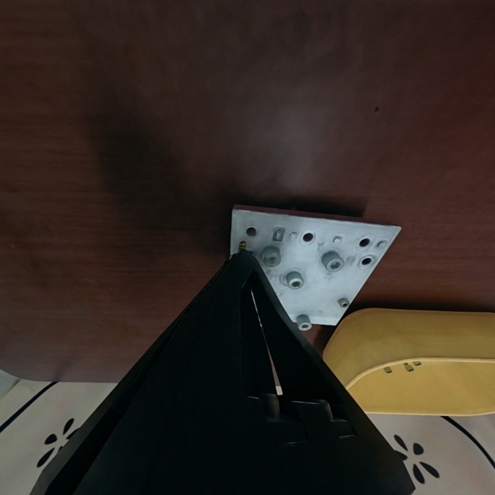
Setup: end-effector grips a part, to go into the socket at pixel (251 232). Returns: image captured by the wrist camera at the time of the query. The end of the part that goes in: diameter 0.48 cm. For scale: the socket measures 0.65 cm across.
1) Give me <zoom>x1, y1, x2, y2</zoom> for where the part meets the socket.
<zoom>190, 190, 290, 290</zoom>
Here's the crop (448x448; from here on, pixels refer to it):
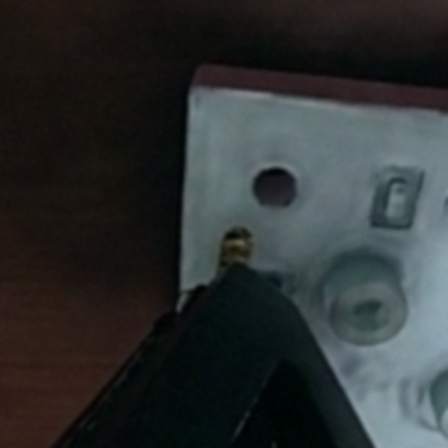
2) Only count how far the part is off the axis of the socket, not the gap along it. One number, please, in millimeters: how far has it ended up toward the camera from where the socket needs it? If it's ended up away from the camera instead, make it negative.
-8.0 mm
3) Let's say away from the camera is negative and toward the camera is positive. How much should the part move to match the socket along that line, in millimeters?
+8.0 mm
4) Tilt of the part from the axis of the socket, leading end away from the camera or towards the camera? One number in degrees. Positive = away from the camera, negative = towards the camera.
-5.3
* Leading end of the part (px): [238, 235]
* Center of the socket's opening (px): [274, 188]
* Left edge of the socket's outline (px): [252, 187]
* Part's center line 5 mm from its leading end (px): [235, 254]
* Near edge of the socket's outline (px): [275, 168]
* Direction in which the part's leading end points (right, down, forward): [0.06, -0.59, 0.80]
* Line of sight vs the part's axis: 35.1°
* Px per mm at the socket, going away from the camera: 6.0
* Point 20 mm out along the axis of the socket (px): [275, 257]
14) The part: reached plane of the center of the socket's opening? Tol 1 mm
Yes
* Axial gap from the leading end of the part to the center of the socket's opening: 0.8 mm
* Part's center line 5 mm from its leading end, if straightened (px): [237, 252]
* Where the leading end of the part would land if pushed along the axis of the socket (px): [238, 233]
